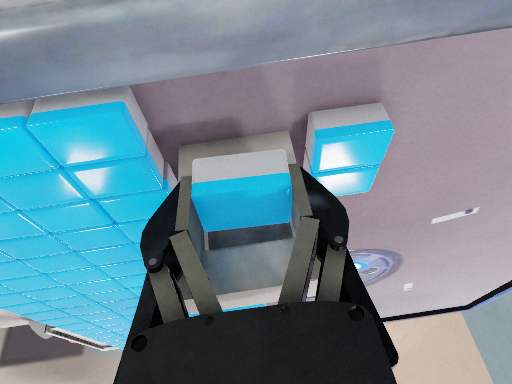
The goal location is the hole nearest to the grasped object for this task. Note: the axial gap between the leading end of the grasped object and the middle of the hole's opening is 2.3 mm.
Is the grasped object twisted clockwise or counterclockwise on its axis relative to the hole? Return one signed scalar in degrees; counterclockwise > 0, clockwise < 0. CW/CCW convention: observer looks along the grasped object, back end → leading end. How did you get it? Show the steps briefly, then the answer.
Across its leading end, its midline runs from [204, 214] to [287, 204]
Matched to the hole, that would run from [204, 215] to [287, 203]
So it's rolled about 2° clockwise
Final answer: -2

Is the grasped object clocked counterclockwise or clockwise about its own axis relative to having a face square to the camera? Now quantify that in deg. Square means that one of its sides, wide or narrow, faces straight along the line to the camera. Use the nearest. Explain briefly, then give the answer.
Across its leading end, its midline runs from [204, 214] to [287, 204]
Square to the camera, that would run from [204, 216] to [287, 202]
So it's rolled about 4° clockwise
Final answer: 4° clockwise

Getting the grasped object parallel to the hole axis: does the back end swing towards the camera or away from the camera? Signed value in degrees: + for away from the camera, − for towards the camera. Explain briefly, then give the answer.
If it were straight, the grasped object would be seen about 31° from end-on
It's seen about 34° from end-on
Its back end leans 34 - 31 = 3° away from the camera, so its leading end points towards the camera
Final answer: -3

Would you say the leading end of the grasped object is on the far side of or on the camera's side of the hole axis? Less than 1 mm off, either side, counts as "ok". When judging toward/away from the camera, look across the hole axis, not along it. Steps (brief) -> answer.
Leading end at [246, 209], hole at [247, 222]
Gap along the axis ≈ 2.3 mm
Pushed straight in, it lands at [246, 211]
Its miss has a component of 11.4 px away from the camera
Scale that way ≈ 1.43 px/mm
Offset = 11.4 / 1.43 = 8.0 mm
Final answer: far side

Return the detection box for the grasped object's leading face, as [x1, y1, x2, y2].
[204, 187, 290, 233]

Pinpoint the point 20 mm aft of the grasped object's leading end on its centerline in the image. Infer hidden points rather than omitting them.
[243, 189]

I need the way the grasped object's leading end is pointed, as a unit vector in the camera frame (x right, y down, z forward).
[0.07, 0.60, 0.80]

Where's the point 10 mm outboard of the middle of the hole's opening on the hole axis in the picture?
[246, 214]

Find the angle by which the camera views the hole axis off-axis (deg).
28

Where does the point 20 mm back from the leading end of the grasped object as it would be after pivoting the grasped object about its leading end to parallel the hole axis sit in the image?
[242, 191]
